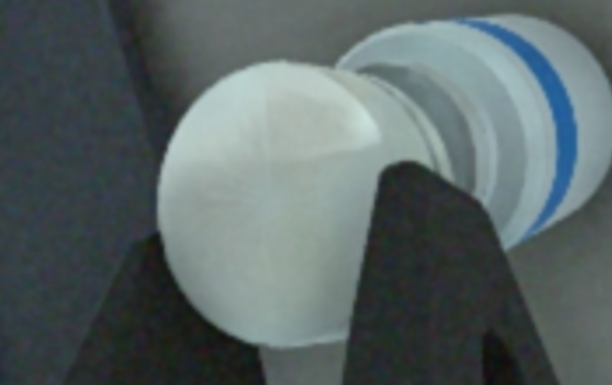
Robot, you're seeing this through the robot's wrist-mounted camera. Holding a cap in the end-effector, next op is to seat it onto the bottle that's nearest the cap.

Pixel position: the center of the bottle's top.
[385, 162]
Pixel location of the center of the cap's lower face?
[331, 204]
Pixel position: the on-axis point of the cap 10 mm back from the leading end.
[279, 204]
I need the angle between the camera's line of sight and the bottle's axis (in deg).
28.2°
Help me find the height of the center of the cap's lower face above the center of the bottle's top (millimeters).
8.6 mm
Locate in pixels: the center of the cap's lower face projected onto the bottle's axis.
[346, 173]
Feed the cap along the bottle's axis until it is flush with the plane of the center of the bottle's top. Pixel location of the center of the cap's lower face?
[370, 191]
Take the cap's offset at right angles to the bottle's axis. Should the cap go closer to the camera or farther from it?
Closer
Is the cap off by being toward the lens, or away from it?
Away from the lens, 2.8 mm.
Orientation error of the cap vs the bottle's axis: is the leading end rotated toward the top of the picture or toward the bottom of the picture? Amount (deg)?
Down, 9.3°
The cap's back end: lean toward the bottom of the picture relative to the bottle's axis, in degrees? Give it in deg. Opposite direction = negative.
-9.3
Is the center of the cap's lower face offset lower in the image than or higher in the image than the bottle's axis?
Lower
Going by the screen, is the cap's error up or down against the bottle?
The error is down on the screen.
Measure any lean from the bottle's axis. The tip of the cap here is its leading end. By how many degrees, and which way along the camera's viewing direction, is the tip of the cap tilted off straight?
3.2° away from the camera
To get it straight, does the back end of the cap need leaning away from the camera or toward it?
Away from the camera
